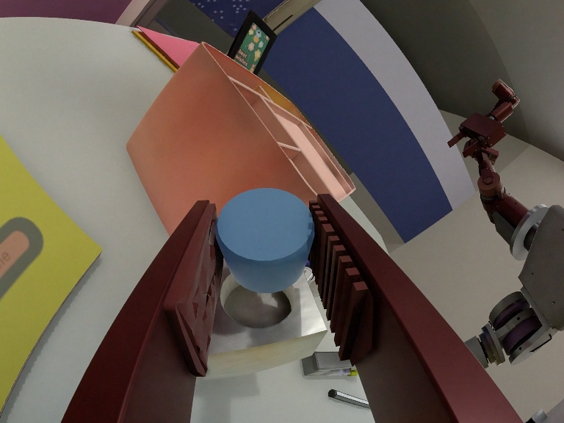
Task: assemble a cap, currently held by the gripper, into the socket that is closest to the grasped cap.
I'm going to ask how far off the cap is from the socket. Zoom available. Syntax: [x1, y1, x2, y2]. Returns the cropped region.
[140, 160, 340, 360]
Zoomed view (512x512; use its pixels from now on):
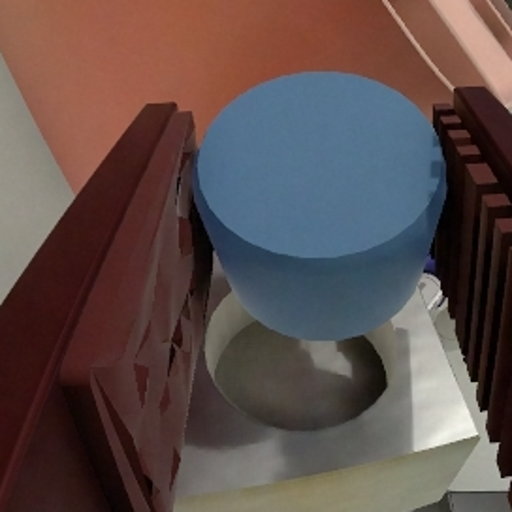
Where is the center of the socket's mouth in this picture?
(301, 343)
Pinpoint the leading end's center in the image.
(324, 257)
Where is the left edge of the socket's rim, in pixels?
(205, 336)
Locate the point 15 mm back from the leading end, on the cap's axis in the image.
(320, 188)
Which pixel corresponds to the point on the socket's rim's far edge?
(305, 267)
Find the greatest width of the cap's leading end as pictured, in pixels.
192
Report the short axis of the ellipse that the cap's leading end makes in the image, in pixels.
162
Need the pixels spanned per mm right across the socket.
6.9
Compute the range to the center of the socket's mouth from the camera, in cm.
9.5 cm
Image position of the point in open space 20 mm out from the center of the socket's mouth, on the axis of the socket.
(302, 259)
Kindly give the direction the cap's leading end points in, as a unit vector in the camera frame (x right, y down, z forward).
[-0.02, 0.68, 0.73]
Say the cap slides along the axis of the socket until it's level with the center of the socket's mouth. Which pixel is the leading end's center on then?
(320, 317)
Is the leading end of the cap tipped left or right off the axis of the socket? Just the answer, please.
Right
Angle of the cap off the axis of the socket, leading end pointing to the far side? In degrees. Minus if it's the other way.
+6
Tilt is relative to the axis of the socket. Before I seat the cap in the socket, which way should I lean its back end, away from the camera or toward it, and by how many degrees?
Away from the camera, by 6 degrees.
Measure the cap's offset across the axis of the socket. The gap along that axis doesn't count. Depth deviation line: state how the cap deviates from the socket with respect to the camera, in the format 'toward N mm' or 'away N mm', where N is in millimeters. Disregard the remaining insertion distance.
away 5 mm
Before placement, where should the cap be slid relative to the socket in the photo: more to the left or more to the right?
It should be slid more to the left.
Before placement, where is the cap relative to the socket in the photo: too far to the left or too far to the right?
It's too far to the right.
